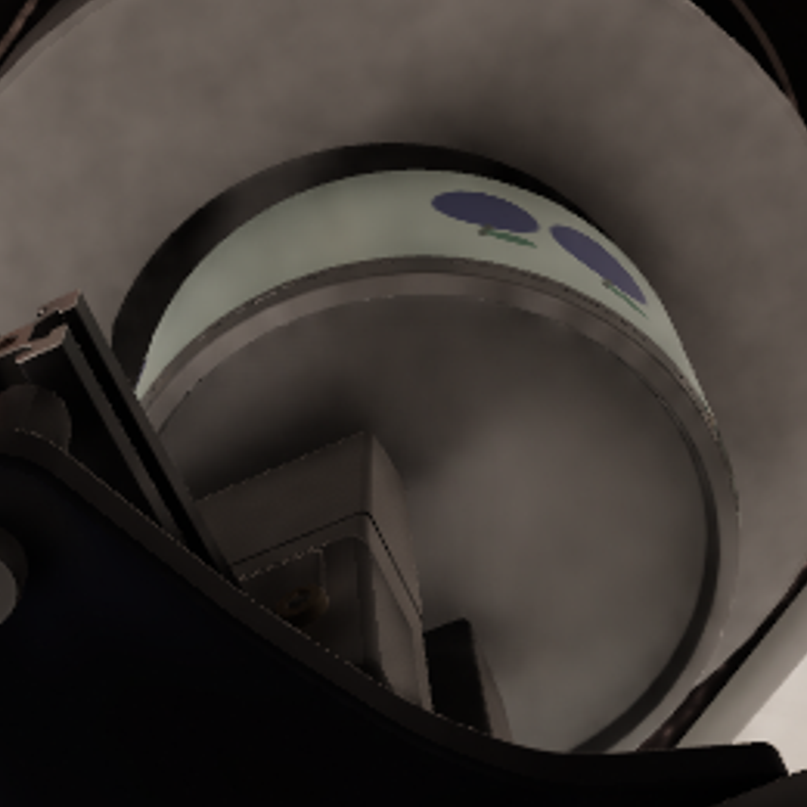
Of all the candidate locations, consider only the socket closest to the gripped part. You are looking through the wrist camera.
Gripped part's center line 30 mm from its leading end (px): [421, 576]
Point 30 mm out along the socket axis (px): [406, 556]
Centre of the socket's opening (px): [386, 419]
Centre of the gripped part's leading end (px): [415, 440]
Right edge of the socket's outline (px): [667, 373]

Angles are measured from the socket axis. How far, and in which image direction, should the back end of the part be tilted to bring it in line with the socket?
3° to the right

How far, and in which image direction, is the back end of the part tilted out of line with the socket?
3° to the left
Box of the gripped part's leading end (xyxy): [136, 172, 692, 670]

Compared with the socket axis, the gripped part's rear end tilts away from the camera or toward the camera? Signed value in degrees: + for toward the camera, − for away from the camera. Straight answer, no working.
2
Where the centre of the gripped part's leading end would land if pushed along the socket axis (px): [411, 420]

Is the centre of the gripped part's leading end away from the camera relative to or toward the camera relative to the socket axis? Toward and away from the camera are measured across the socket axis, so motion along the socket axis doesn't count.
Away

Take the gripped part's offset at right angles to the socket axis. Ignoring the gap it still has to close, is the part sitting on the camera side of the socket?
No
